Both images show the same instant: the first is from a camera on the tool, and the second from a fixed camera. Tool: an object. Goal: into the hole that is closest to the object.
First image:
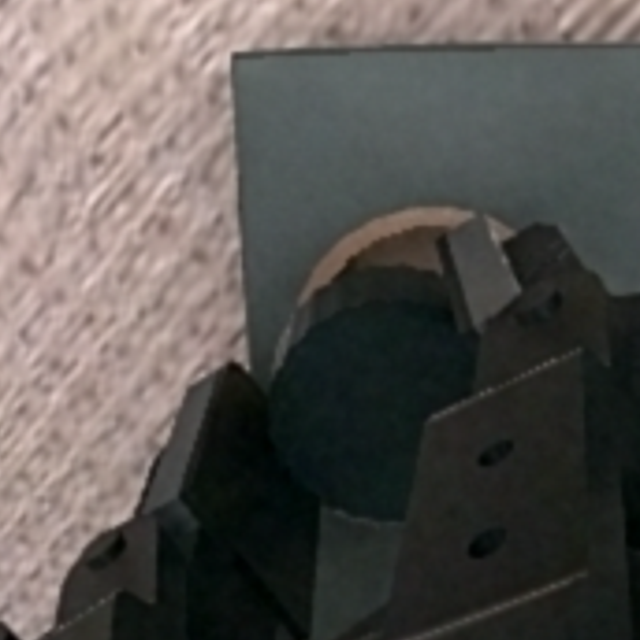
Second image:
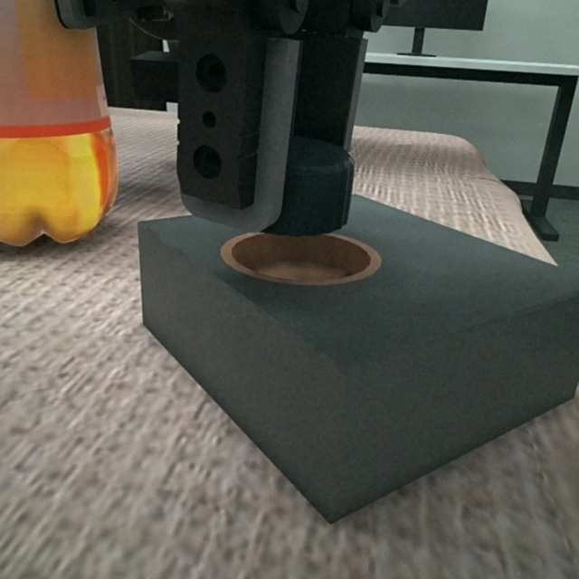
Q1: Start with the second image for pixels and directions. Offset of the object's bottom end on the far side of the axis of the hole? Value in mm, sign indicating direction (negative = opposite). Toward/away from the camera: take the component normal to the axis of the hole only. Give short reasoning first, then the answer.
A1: The second image: leading end at (283, 211), hole at (301, 253)
The first image: leading end at (391, 375), hole at (433, 347)
Let g be the gap along the axis, d the offset away from the second image's camera, and s the offset to the right in the second image
s ≈ -5.0 mm
In the second image it looks 9.9 mm out along the axis: 0.94 g + 0.34 d + 0.01 s = 9.9
In the first image it looks 2.7 mm out along the axis: 0.29 g - 0.68 d + 0.67 s = 2.7
Solving: g = 12.0 mm, d = -3.8 mm
Final answer: -3.8

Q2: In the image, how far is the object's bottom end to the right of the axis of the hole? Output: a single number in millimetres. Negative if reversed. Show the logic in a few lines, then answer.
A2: Leading end at (283, 211), hole at (301, 253)
Gap along the axis ≈ 12.0 mm
Pushed straight in, it lands at (281, 257)
Its miss has a component of 19.5 px to the left
Scale that way ≈ 3.93 px/mm
Offset = 19.5 / 3.93 = 5.0 mm
Final answer: -5.0

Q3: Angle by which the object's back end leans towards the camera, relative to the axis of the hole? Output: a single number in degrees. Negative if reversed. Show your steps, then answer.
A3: Leading end at (283, 211)
10 mm back along its center line: (287, 170)
If it were straight, that would be at (285, 170)
The difference has a component of 0.6 px nearer to the camera
At about 0.9 px/mm, that's 0.6 / 0.9 = 0.7 mm
Its back end leans asin(0.7 / 10) = 4° that way, so its leading end points further from the camera
Final answer: 4
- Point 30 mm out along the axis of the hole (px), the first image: (446, 418)
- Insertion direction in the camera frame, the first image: [-0.01, -0.29, 0.96]
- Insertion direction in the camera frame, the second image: [-0.05, 0.91, 0.40]
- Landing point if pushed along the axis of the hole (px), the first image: (390, 350)
